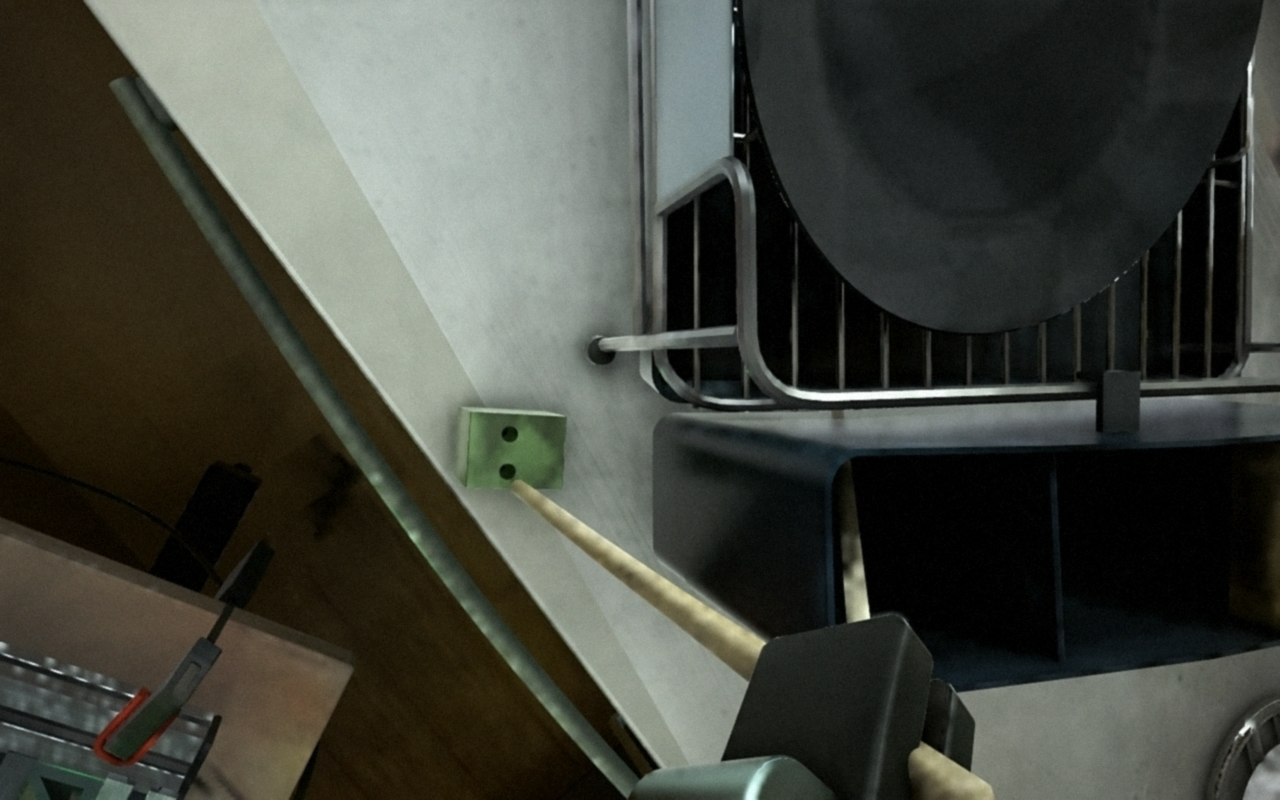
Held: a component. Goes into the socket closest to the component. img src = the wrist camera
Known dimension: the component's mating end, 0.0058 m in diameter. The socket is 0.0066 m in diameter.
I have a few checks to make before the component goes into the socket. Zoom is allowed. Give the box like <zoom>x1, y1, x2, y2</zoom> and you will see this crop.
<zoom>480, 440, 580, 540</zoom>
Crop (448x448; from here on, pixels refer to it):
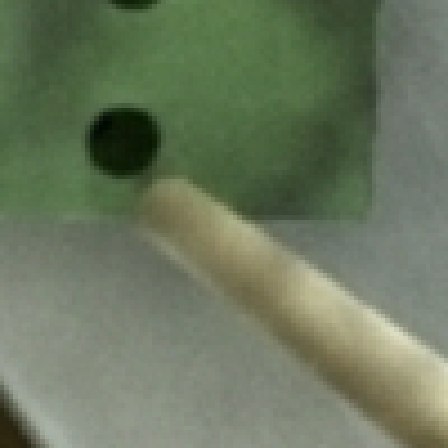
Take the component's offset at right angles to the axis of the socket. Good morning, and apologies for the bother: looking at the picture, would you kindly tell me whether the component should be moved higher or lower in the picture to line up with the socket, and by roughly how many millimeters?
Higher, by 3.8 mm
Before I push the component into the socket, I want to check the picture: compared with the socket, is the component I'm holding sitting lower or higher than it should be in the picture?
lower
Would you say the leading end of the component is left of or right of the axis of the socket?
Right
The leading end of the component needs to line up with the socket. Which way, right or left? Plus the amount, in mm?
Left, 0.9 mm
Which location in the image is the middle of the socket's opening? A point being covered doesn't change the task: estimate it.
(123, 141)
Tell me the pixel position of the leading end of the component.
(167, 209)
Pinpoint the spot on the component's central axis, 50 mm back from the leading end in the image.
(297, 303)
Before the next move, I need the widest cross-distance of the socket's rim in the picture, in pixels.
75 px
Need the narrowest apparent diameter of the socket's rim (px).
71 px
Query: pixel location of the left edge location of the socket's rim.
(86, 143)
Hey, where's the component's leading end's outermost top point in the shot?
(167, 175)
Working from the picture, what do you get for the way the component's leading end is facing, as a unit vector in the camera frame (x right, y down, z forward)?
[-0.34, -0.03, 0.94]
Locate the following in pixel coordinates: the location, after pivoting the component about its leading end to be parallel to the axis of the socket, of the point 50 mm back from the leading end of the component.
(290, 306)
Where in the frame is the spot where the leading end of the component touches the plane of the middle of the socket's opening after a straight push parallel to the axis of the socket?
(133, 182)
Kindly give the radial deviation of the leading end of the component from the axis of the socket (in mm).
3.9 mm
